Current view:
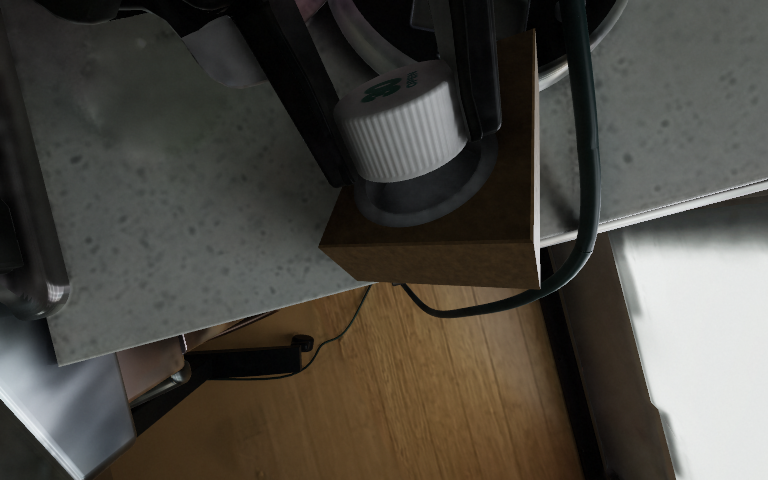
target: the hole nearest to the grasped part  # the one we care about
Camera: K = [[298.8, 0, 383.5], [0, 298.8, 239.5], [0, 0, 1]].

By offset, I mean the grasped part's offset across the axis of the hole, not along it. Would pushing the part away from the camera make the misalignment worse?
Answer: Yes

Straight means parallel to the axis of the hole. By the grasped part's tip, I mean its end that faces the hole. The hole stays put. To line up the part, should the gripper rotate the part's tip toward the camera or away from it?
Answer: Rotate the tip 10° away from the camera.

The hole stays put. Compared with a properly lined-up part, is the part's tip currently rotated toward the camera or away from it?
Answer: The tip is rotated 10° toward the camera.

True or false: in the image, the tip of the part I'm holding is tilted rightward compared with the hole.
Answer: False

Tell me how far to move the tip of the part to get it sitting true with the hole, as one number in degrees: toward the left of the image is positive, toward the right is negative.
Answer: -9°
